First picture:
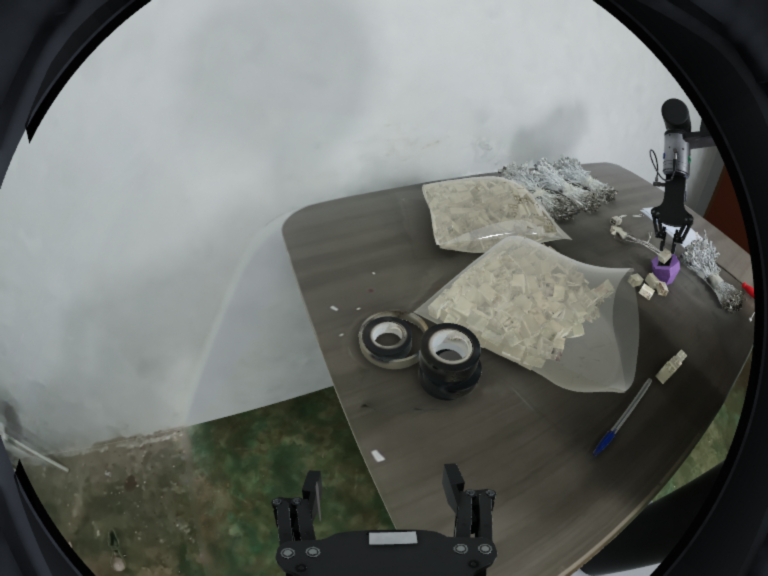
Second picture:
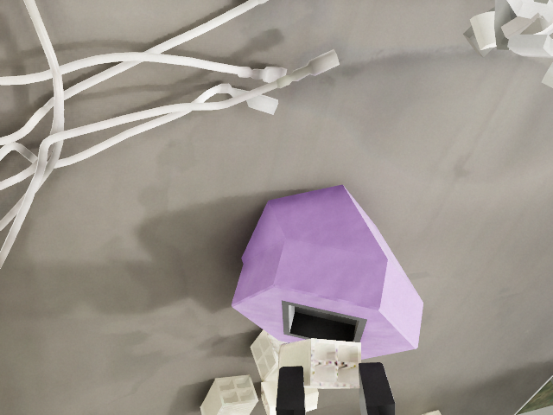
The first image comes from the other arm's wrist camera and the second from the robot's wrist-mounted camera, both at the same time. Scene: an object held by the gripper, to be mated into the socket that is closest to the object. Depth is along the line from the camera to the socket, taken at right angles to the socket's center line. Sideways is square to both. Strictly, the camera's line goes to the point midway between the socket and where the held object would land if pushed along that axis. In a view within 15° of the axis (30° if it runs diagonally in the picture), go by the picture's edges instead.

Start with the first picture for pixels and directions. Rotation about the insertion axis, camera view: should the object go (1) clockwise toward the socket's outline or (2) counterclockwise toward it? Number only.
2
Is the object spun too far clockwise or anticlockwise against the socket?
clockwise
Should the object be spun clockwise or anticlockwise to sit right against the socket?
anticlockwise
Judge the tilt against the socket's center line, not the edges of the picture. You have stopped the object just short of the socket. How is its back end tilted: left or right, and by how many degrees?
Right, 7°
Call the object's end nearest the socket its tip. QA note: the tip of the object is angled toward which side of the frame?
Left
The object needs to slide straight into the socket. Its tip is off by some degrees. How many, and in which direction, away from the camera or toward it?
14 degrees, away from the camera.
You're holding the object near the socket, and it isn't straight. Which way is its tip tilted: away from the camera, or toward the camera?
away
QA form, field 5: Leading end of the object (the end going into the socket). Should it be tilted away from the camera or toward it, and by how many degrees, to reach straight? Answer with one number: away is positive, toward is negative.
-14°
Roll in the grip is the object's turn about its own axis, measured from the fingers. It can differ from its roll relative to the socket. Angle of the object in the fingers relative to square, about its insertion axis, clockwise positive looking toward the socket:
+26°
